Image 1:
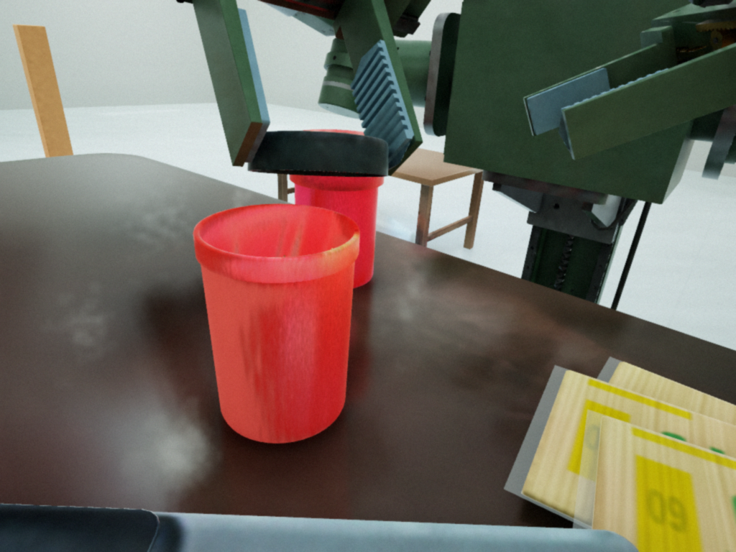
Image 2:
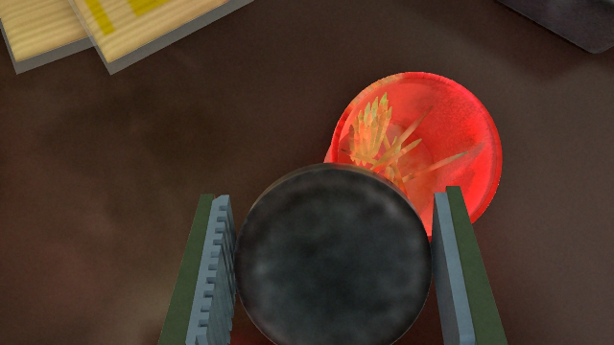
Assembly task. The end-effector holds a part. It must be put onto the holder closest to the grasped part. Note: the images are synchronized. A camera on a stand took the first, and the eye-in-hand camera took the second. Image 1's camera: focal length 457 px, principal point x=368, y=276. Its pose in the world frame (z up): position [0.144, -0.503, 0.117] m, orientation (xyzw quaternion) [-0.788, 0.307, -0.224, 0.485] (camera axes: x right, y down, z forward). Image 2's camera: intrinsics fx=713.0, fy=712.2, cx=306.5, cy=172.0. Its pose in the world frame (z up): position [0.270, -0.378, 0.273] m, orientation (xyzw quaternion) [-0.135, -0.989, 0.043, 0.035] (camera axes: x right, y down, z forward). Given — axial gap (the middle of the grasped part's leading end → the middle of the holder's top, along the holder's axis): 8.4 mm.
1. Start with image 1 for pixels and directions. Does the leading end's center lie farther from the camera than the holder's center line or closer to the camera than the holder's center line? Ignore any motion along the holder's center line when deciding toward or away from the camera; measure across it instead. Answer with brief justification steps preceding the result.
Image 1: leading end at x=318, y=173, holder at x=279, y=226
Image 2: leading end at x=332, y=256, holder at x=417, y=156
Let g be the gap along the axis, d the offset away from image 1's camera, and s the offset to the right in image 1
s ≈ 13.6 mm
In image 1 it looks 19.9 mm out along the axis: 0.94 g + 0.33 d - 0.02 s = 19.9
In image 2 it looks -33.6 mm out along the axis: 0.24 g - 0.75 d - 0.62 s = -33.6
Solving: g = 8.7 mm, d = 36.3 mm
Final answer: farther

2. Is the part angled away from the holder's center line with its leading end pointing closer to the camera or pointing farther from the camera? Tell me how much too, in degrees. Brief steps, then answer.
If it were straight, the part would be seen about 77° from end-on
It's seen about 92° from end-on
Its rear end leans 92 - 77 = 15° farther from the camera, so its leading end points closer to the camera
Final answer: 15° closer

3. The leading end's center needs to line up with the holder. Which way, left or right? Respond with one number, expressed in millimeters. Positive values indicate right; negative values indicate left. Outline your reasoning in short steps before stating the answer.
Leading end at x=318, y=173, holder at x=279, y=226
Gap along the axis ≈ 8.4 mm
Pushed straight on, it lands at x=318, y=195
Its miss has a component of 39.3 px right
Scale that way ≈ 2.9 px/mm
Offset = 39.3 / 2.9 = 13.6 mm
Final answer: -13.6

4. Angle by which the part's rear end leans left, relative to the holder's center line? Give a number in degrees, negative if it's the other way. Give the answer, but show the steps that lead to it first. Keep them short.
Leading end at x=318, y=173
10 mm back along its center line: x=319, y=146
If it were straight, that would be at x=319, y=146
The difference has a component of 0.4 px right
At about 2.7 px/mm, that's 0.4 / 2.7 = 0.1 mm
Its rear end leans asin(0.1 / 10) = 1° that way, so its leading end points left
Final answer: -1

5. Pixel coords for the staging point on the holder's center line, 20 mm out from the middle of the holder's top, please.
x=277, y=162

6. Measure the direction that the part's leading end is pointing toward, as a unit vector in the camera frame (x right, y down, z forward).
[-0.03, 0.98, 0.18]

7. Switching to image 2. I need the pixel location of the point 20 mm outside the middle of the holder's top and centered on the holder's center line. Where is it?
x=434, y=147

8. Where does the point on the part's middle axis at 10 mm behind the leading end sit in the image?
x=332, y=266

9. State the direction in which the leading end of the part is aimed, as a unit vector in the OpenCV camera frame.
[0.05, -0.14, 0.99]

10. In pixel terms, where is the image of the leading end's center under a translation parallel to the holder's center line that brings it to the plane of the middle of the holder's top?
x=330, y=256

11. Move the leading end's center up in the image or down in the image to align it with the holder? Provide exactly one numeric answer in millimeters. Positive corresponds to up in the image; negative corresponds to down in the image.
29.0
